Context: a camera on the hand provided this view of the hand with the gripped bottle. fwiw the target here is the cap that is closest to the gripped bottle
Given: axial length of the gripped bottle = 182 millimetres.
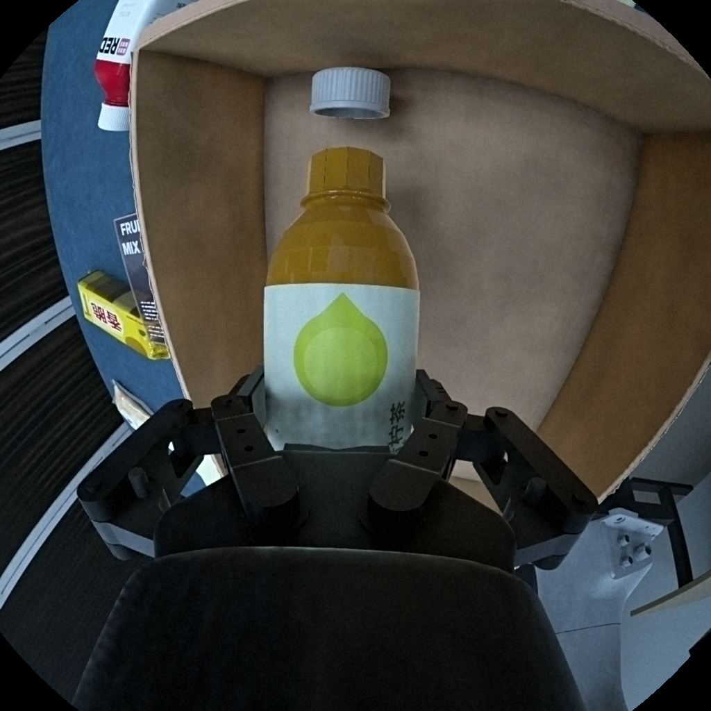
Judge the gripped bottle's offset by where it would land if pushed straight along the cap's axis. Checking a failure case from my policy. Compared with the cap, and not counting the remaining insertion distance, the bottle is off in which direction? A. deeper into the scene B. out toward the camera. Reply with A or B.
B
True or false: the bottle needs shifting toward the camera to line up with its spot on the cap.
False
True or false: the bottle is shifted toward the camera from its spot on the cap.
True
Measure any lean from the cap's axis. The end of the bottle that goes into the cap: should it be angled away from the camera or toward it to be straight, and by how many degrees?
Toward the camera, 27°
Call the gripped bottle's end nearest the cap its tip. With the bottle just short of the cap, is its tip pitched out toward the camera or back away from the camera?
Back away from the camera
